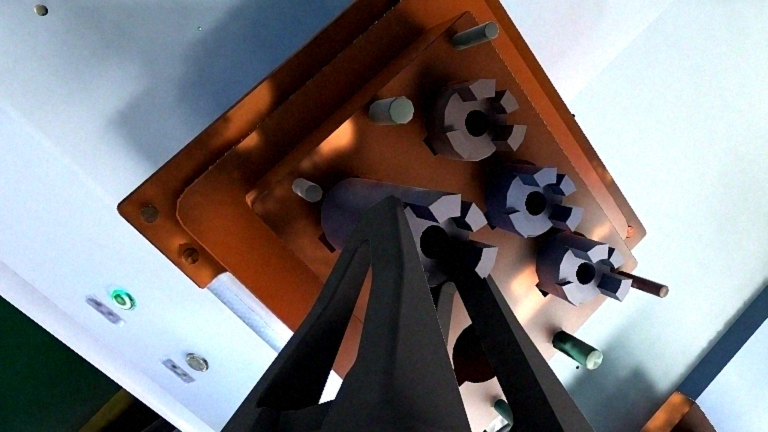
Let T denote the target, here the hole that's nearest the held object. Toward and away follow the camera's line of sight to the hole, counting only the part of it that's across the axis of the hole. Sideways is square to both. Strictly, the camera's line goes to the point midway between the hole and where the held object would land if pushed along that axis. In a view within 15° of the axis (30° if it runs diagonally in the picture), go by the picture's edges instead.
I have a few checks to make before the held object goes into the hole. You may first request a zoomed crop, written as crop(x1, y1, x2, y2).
crop(240, 70, 500, 330)
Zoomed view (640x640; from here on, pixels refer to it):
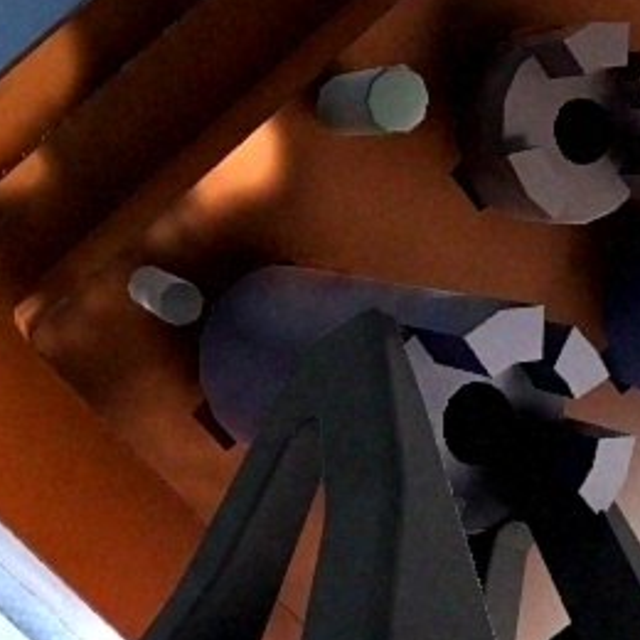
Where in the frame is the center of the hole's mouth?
(287, 360)
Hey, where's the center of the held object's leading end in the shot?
(281, 358)
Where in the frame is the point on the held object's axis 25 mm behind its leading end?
(362, 384)
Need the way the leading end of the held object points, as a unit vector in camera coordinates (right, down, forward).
[-0.49, -0.14, 0.86]
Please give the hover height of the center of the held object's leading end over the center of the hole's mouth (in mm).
5.2
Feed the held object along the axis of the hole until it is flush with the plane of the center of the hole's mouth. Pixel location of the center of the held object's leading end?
(272, 353)
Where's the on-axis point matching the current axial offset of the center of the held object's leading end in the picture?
(296, 365)
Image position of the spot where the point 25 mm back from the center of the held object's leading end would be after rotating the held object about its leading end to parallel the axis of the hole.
(331, 386)
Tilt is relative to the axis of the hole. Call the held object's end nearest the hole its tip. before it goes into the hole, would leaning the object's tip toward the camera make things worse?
yes
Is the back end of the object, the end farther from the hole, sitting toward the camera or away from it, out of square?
Away from it
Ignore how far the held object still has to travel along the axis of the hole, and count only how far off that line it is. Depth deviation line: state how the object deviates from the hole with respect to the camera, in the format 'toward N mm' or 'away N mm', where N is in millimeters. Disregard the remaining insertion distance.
toward 2.6 mm
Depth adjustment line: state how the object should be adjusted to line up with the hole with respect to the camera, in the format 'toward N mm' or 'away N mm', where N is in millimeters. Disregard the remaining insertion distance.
away 2.6 mm
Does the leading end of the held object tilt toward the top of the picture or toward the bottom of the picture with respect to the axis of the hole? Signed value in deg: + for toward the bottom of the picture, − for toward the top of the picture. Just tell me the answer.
5
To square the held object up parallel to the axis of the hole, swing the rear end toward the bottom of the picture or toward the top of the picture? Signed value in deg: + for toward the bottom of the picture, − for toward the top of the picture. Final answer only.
5
